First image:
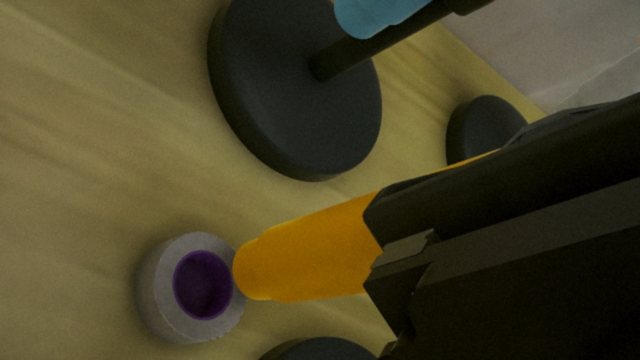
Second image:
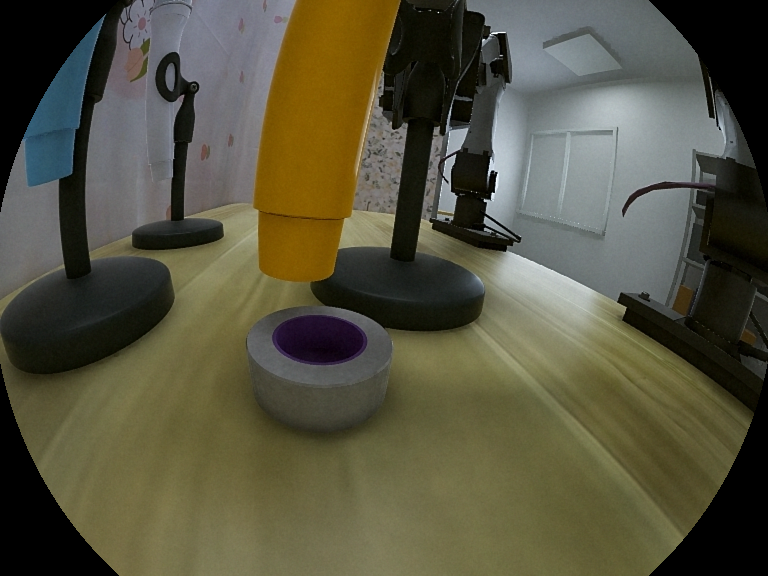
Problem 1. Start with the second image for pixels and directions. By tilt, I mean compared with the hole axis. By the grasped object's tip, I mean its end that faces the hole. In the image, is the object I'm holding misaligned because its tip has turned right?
No

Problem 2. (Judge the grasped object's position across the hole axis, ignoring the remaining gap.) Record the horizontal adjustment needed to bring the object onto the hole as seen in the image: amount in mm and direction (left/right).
8.1 mm right

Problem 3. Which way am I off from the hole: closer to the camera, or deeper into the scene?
Deeper into the scene.

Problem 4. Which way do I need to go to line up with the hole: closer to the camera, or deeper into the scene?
Closer to the camera.

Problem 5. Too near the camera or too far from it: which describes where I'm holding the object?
Too far from it.
